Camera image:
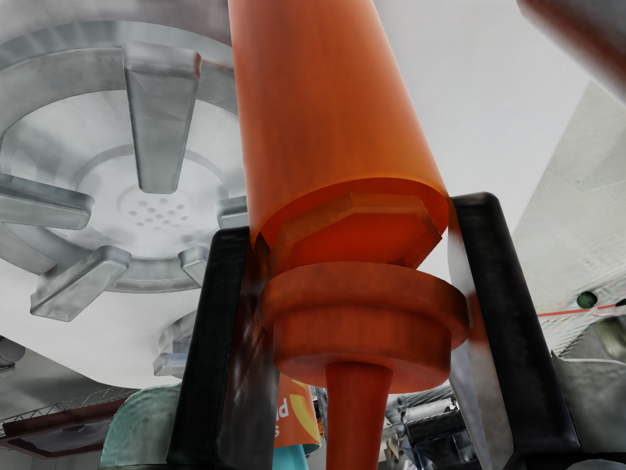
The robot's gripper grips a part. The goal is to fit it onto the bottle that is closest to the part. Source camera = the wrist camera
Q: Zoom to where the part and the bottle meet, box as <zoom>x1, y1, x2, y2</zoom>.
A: <zoom>190, 80, 580, 470</zoom>
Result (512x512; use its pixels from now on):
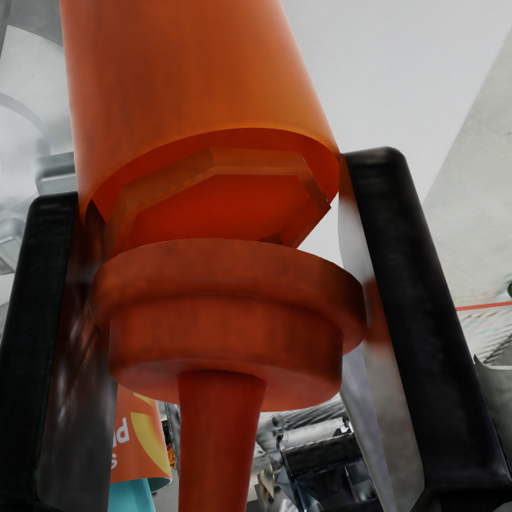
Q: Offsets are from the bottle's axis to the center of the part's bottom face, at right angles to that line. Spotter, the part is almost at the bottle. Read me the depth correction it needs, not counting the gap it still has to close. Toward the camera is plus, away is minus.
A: +5.8 mm
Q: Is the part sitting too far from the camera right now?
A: Yes
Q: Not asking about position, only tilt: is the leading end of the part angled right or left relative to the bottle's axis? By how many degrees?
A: right, 16 degrees
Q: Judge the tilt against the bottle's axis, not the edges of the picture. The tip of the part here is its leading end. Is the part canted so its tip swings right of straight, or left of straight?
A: Right
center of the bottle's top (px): [218, 235]
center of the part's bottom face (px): [224, 295]
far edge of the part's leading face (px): [238, 339]
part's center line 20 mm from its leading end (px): [223, 460]
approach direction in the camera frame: [-0.20, -0.81, 0.56]
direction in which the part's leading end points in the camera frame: [0.07, -0.84, 0.53]
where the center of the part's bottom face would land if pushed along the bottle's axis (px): [214, 258]
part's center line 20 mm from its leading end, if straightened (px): [272, 455]
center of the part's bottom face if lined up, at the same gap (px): [230, 274]
